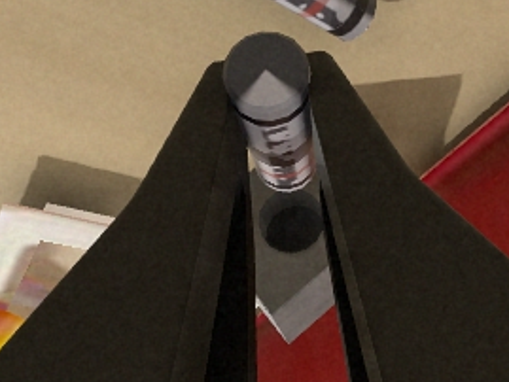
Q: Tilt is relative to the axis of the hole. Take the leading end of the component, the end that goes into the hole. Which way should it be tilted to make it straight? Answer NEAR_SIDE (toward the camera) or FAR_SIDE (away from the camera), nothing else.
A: NEAR_SIDE

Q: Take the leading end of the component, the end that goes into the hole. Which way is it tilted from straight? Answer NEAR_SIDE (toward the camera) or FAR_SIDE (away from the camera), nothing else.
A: FAR_SIDE

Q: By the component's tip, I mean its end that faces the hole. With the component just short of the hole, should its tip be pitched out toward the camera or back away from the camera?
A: Out toward the camera

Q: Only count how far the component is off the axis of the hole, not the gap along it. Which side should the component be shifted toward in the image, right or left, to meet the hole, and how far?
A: Left, 2.3 mm

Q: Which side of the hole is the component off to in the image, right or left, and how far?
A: Right, 2.3 mm

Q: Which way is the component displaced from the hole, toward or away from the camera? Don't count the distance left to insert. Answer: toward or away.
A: away
